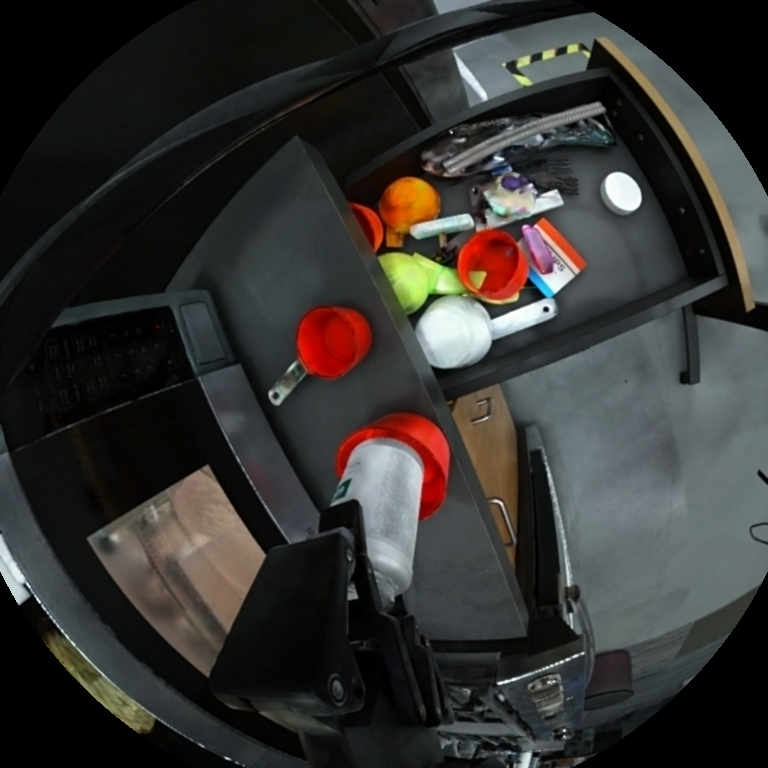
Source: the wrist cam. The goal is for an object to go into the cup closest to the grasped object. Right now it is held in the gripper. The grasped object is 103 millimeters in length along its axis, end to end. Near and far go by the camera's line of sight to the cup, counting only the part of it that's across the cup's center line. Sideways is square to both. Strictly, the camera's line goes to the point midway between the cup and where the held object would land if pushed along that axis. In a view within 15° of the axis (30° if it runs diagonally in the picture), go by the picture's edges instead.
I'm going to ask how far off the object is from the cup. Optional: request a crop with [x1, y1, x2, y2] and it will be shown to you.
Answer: [170, 330, 510, 670]
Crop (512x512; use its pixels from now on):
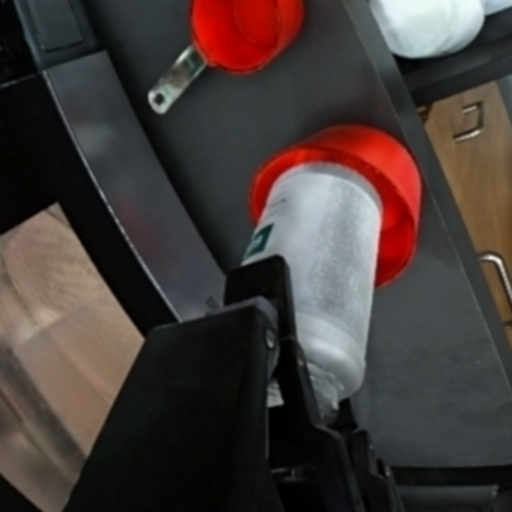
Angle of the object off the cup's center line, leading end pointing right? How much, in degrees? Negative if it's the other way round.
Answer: -14
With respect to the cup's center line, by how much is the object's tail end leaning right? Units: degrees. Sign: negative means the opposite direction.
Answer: 14
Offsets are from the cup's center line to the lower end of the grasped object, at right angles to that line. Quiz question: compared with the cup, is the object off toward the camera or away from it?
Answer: Toward it
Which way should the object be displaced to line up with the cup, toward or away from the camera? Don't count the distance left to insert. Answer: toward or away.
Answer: away
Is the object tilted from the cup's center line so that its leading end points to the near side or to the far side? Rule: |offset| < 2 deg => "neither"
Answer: neither
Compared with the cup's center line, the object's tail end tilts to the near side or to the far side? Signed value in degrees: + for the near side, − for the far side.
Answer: -1
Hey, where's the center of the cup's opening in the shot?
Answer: [327, 226]
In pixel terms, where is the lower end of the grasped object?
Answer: [326, 203]
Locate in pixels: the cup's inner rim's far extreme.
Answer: [293, 271]
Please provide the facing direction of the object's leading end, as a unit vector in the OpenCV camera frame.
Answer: [0.17, -0.42, 0.89]
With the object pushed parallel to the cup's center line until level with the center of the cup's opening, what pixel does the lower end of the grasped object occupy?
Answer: [336, 190]
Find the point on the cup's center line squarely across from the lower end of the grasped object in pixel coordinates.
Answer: [317, 239]
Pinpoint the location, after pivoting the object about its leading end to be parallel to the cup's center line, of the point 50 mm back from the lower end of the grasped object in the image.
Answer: [277, 268]
